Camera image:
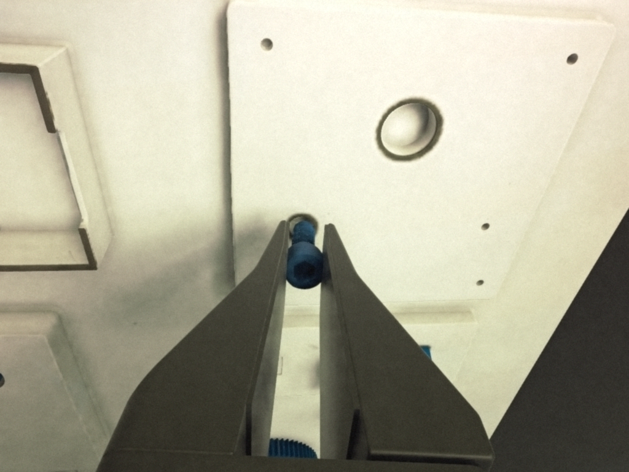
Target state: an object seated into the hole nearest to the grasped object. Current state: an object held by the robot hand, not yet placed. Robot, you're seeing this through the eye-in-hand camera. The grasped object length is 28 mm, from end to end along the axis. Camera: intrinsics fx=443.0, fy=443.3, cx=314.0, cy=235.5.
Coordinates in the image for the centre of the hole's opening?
(301, 227)

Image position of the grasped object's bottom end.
(303, 231)

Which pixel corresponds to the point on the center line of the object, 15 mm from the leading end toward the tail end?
(304, 251)

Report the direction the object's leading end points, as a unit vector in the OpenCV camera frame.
[-0.02, -0.46, 0.89]

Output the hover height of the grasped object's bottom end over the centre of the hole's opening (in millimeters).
2

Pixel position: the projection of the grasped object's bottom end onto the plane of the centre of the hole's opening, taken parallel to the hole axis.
(303, 228)

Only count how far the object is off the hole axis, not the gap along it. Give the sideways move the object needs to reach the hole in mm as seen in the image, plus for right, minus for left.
-1 mm

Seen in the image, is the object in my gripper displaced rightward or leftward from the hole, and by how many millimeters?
Rightward, 1 mm

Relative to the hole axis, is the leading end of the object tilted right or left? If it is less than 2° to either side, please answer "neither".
right

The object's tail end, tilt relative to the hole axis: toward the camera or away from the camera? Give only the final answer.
toward

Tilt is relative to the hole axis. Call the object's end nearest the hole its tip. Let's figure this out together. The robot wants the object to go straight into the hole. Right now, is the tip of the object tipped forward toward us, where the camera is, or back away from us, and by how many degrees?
Back away from us, 11 degrees.

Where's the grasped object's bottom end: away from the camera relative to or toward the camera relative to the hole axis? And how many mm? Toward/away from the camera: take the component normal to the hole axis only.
0 mm
